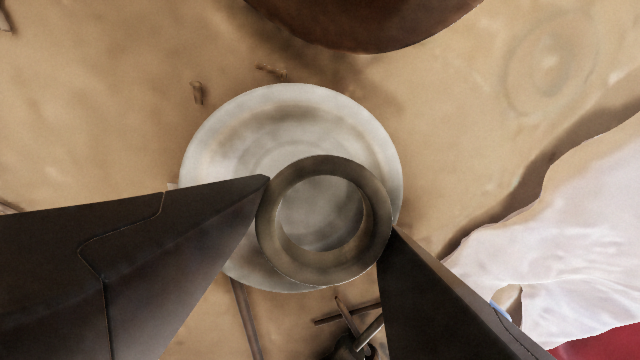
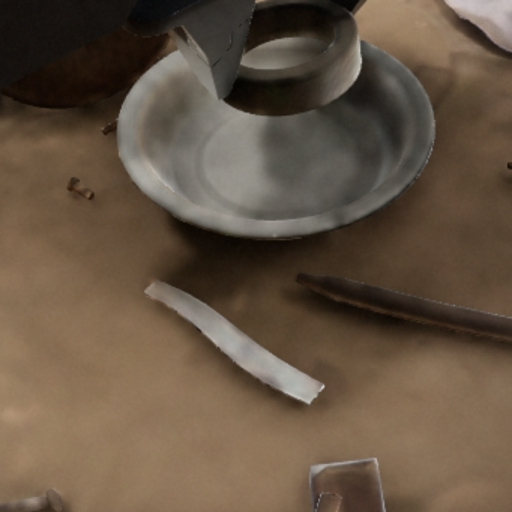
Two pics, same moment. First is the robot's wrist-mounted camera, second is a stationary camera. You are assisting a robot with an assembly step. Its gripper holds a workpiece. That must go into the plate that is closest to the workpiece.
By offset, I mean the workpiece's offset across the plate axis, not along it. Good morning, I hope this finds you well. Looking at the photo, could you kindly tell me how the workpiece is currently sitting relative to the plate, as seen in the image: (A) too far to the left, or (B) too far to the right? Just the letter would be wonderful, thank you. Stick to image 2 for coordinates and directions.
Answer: B
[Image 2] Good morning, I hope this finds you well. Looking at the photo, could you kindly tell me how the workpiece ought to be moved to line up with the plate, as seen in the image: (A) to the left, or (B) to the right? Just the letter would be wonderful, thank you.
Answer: A
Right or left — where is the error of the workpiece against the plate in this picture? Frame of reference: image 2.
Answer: Right
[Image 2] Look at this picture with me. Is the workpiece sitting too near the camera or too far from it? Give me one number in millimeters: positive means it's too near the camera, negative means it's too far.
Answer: -8.6 mm
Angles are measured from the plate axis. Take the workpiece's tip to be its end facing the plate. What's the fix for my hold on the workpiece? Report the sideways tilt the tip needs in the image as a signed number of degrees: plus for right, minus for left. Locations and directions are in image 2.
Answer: -7°
